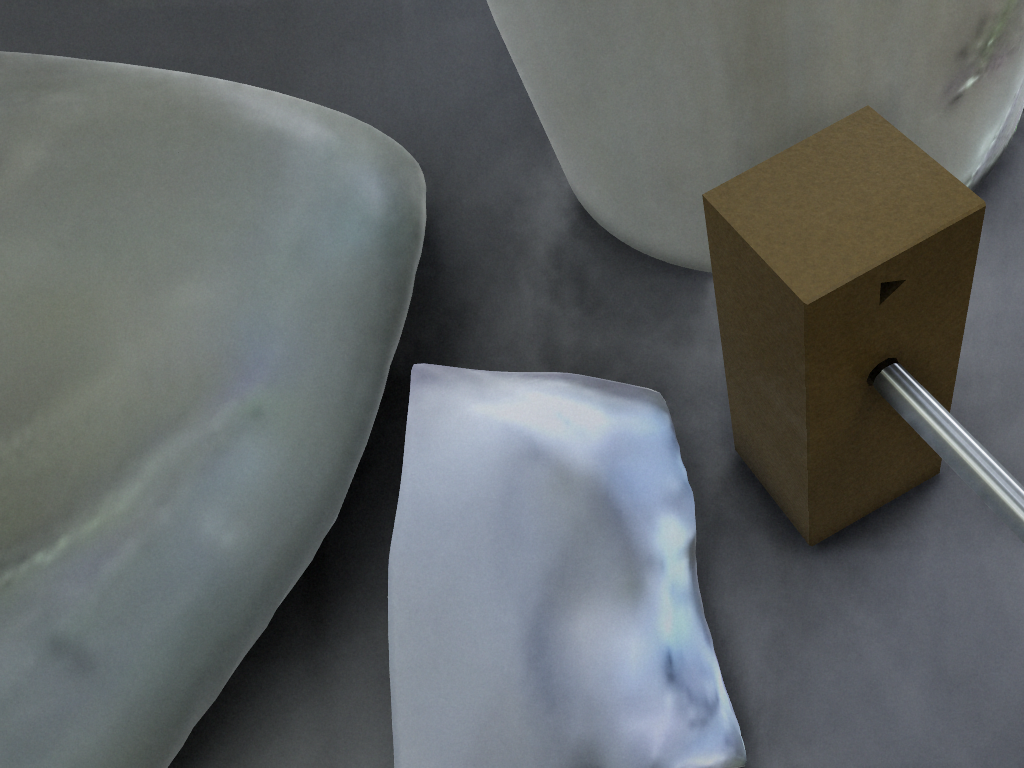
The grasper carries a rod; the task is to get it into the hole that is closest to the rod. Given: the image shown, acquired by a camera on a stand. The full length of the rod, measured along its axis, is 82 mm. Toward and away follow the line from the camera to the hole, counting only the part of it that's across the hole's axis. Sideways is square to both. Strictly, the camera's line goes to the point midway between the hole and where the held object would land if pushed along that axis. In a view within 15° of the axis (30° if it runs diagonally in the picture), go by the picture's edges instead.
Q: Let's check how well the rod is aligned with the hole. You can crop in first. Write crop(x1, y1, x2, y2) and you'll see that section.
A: crop(804, 290, 1024, 510)
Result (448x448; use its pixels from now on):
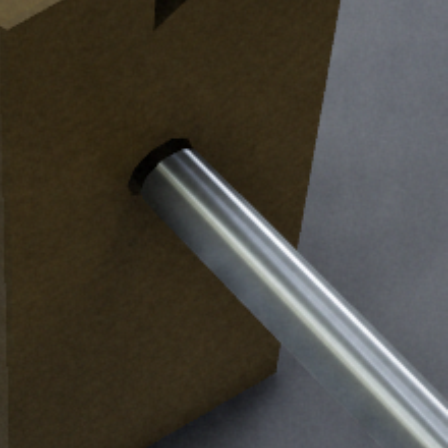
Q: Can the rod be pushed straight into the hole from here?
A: Yes. It's lined up and straight, so push it straight in.
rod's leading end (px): (169, 175)
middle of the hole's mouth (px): (159, 166)
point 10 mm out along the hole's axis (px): (239, 250)
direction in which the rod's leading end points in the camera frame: [-0.43, -0.66, 0.62]
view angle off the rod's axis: 63.6°
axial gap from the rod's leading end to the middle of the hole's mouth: 1.0 mm
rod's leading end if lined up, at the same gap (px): (167, 174)
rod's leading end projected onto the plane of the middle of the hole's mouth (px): (162, 167)
